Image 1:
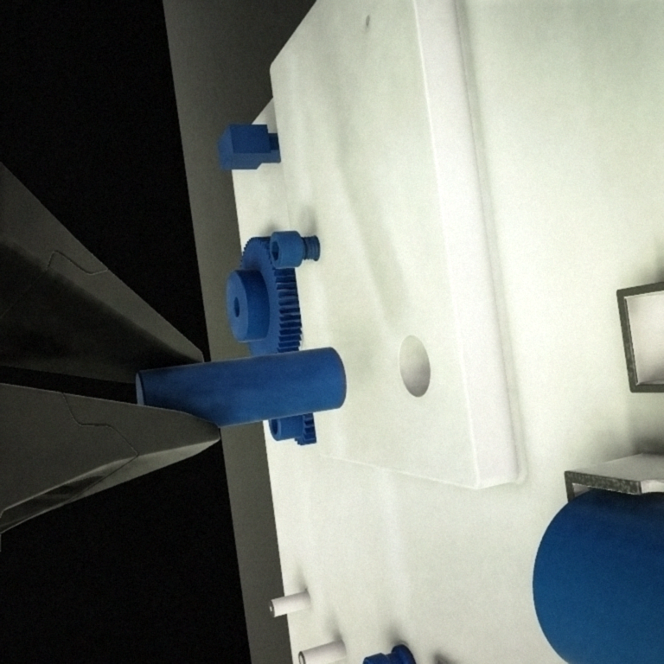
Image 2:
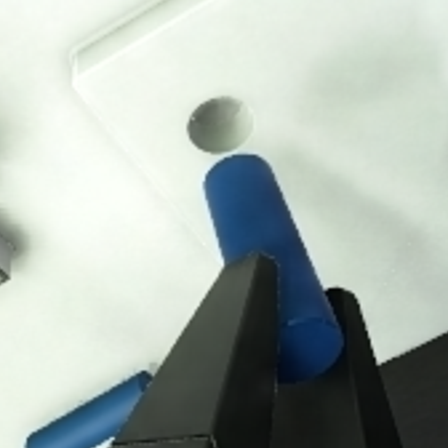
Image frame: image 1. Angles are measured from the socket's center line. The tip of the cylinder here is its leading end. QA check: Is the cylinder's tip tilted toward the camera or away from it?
The tip is tilted 2° toward the camera.

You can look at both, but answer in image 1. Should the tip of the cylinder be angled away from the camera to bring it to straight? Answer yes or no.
yes

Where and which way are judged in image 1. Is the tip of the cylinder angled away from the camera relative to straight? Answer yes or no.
no
